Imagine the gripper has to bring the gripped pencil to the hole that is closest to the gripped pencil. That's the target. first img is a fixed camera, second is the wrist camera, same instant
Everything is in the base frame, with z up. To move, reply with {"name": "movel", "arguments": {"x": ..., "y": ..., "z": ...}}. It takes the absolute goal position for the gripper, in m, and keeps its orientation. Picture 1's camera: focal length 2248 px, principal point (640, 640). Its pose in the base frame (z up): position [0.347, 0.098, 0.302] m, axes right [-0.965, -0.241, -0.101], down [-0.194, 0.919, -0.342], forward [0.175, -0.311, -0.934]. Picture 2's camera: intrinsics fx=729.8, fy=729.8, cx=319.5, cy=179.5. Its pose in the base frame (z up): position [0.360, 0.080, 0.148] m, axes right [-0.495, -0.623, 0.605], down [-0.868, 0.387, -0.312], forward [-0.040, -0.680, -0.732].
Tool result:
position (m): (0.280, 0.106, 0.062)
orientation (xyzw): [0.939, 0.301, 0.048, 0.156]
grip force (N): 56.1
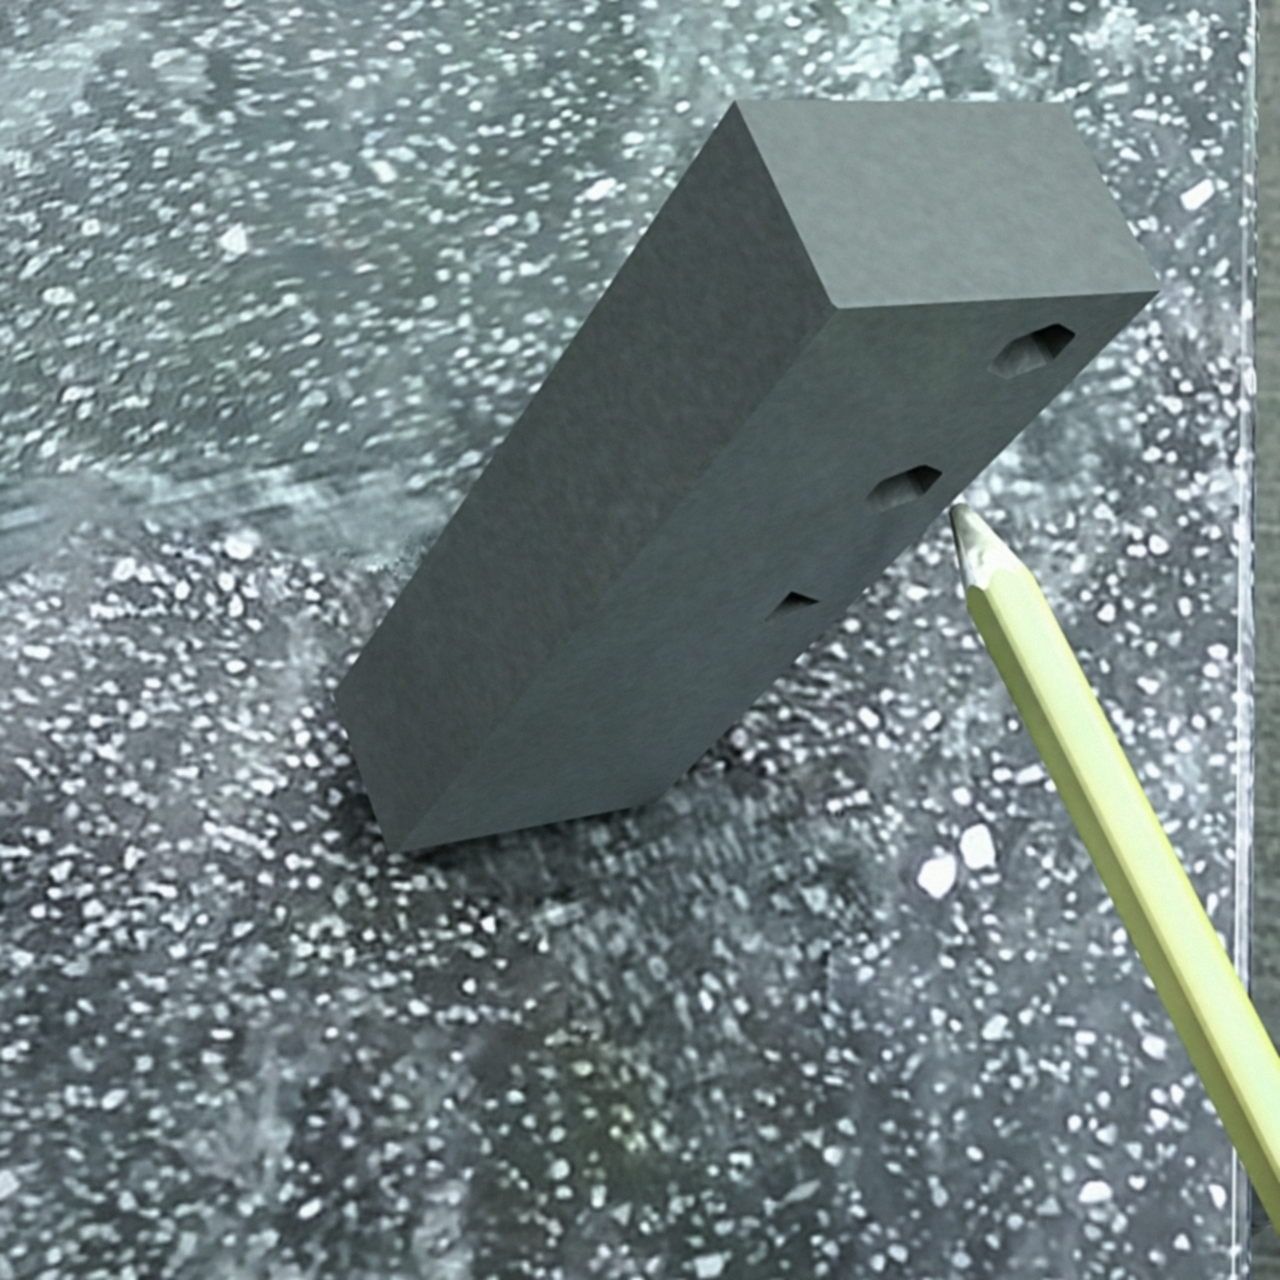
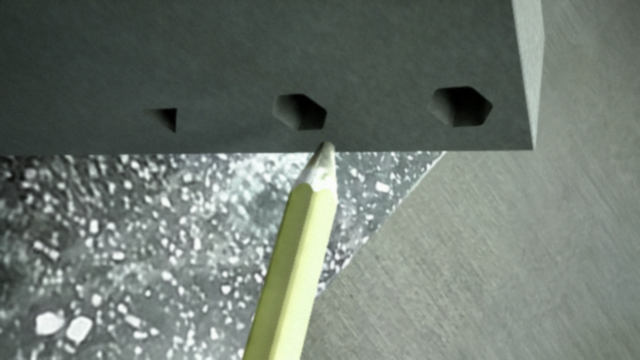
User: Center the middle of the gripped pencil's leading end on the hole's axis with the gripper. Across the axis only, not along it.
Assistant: {"name": "movel", "arguments": {"x": 0.283, "y": 0.108, "z": 0.057}}
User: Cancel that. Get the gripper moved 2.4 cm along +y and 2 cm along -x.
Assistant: {"name": "movel", "arguments": {"x": 0.260, "y": 0.130, "z": 0.062}}
